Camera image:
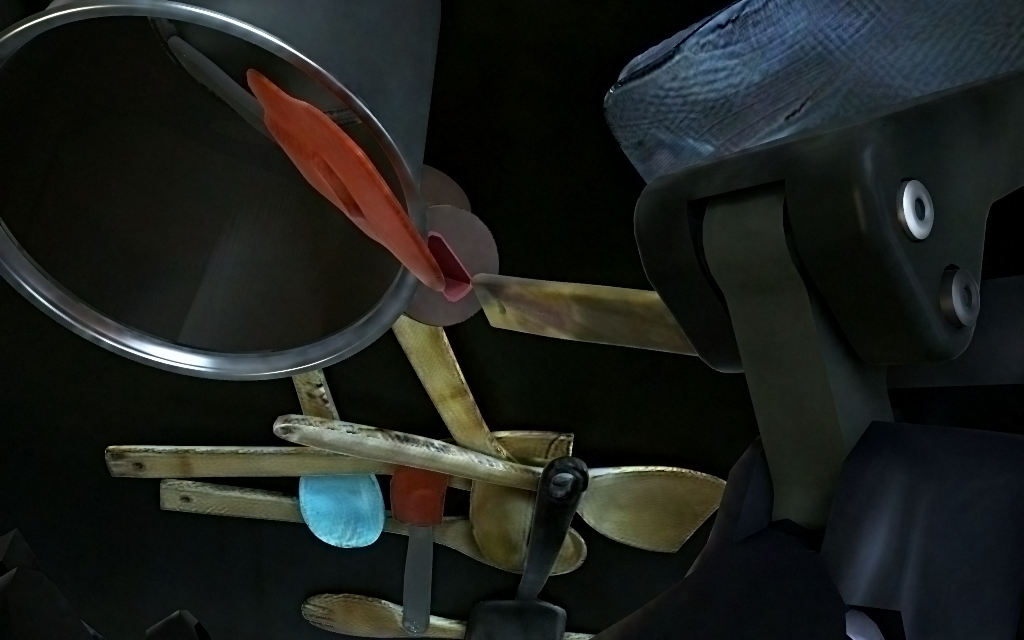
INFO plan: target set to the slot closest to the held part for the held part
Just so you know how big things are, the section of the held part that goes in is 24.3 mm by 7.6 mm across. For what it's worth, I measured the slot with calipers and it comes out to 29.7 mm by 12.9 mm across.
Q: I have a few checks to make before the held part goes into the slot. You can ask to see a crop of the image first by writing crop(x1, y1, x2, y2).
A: crop(350, 150, 620, 420)
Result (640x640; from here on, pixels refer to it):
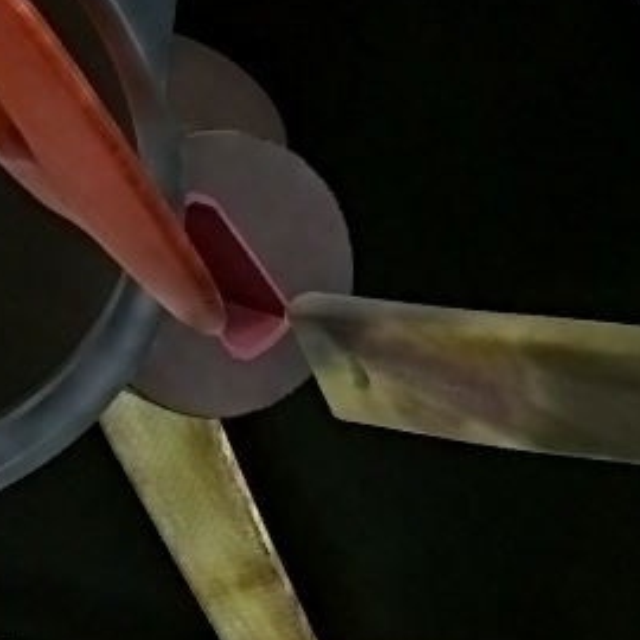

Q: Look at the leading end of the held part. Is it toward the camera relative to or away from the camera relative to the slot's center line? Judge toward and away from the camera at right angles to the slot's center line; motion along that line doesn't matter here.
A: Away

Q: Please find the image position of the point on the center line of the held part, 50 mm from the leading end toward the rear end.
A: (449, 370)

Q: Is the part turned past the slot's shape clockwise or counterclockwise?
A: clockwise

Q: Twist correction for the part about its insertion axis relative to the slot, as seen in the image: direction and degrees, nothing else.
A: counterclockwise 11°

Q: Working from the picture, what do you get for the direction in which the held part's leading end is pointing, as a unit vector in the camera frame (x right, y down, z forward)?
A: [-0.43, -0.07, 0.90]

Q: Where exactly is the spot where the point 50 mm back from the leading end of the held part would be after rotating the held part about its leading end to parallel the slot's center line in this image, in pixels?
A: (446, 395)

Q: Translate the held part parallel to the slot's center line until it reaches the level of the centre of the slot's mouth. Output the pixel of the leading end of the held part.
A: (273, 340)

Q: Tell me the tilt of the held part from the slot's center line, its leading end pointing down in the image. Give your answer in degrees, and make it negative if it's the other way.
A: 5

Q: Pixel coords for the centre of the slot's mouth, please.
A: (222, 275)

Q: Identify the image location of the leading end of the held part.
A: (320, 355)
